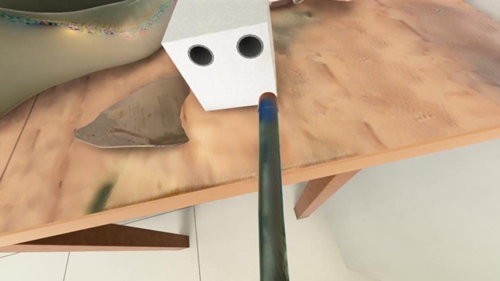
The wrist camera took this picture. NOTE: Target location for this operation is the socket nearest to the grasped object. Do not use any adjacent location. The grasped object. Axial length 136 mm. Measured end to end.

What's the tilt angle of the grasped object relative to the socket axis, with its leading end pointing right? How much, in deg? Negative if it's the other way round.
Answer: 0

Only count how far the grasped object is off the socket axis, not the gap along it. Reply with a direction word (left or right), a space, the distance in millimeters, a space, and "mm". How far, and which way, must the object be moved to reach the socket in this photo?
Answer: left 8 mm

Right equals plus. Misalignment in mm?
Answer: 8 mm

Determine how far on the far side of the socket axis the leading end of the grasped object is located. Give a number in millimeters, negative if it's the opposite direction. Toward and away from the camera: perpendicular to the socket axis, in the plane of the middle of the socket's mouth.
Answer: 2

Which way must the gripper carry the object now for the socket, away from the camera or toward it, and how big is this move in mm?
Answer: Toward the camera, 2 mm.
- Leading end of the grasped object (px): (267, 96)
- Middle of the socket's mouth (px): (250, 47)
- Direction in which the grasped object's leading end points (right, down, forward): [0.02, -0.87, 0.49]
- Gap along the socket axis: 31 mm
